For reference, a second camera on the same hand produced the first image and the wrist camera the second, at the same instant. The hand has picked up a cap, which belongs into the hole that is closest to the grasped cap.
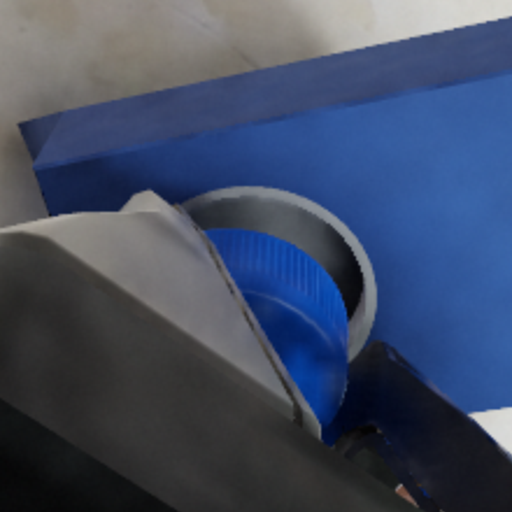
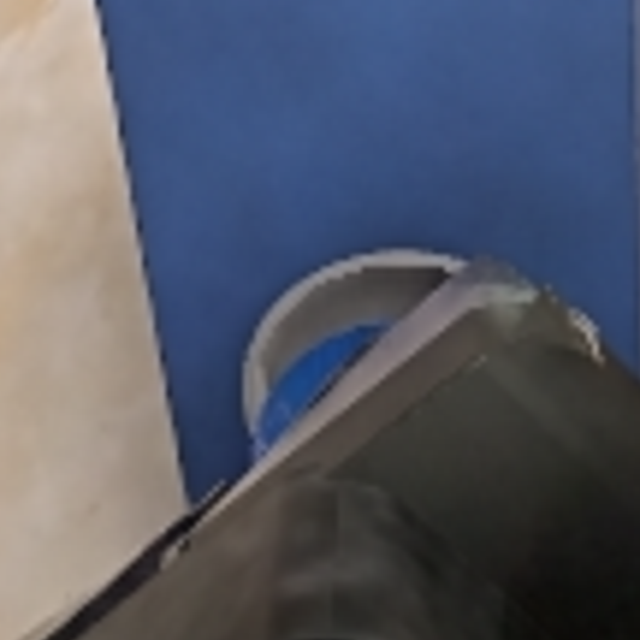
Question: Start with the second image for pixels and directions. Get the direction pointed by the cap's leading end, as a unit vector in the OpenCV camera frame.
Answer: [0.01, -0.41, 0.91]
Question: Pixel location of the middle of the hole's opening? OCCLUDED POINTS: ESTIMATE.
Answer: (403, 396)
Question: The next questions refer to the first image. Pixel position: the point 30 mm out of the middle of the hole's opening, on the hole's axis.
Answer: (235, 438)
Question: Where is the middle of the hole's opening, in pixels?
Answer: (251, 299)
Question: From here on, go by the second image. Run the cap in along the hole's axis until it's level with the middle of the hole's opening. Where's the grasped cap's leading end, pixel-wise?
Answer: (405, 415)
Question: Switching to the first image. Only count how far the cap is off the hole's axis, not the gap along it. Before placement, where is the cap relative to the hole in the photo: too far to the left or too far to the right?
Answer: It's too far to the left.
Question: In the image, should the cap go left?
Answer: No
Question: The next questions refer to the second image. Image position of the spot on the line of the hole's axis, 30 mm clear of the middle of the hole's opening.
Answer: (398, 585)
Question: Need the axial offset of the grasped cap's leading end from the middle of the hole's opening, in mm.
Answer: 6.9
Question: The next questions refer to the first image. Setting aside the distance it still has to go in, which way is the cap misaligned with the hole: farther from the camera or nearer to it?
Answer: Farther
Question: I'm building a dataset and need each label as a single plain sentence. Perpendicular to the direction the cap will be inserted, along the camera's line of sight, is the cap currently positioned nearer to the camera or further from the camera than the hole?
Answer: It is positioned further from the camera.
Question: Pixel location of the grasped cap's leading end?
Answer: (231, 329)
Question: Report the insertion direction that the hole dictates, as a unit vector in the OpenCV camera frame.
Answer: [0.07, -0.44, 0.90]
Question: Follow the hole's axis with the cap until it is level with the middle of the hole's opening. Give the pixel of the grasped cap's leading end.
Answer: (235, 301)
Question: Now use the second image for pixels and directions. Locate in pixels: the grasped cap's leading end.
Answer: (404, 452)
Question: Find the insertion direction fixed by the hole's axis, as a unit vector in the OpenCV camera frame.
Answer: [0.04, -0.42, 0.91]
